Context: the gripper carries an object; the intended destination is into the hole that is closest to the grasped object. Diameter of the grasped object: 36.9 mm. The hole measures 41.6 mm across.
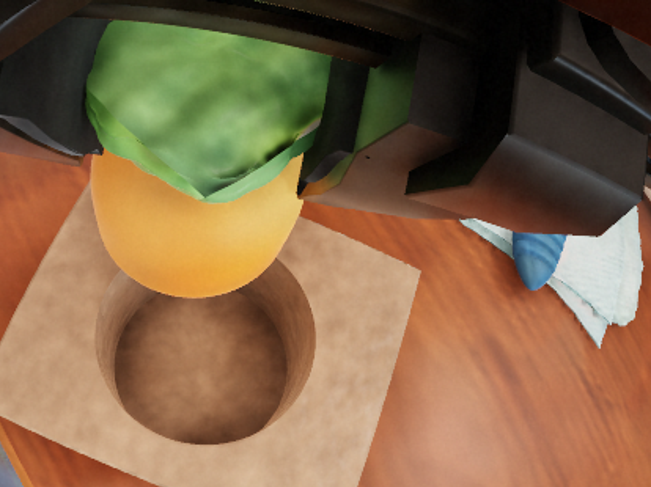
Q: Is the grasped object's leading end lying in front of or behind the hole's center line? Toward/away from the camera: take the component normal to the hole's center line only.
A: behind

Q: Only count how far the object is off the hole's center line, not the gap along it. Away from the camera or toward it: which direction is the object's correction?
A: Toward the camera.

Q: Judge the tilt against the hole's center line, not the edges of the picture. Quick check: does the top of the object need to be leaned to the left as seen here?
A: Yes.

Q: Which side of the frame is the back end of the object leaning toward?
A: Right

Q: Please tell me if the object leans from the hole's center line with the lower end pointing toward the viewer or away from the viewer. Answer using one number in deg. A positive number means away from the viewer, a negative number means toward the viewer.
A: 4.7

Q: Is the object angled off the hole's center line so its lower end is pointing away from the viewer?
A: yes
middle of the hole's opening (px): x=206, y=331
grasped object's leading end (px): x=194, y=208
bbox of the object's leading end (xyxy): [99, 132, 286, 298]
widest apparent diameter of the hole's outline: 221 px
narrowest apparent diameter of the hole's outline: 211 px
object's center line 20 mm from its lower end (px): x=202, y=153
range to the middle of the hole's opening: 9.2 cm
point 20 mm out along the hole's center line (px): x=213, y=291
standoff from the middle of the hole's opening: 4.9 mm
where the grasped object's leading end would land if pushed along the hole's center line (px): x=193, y=221
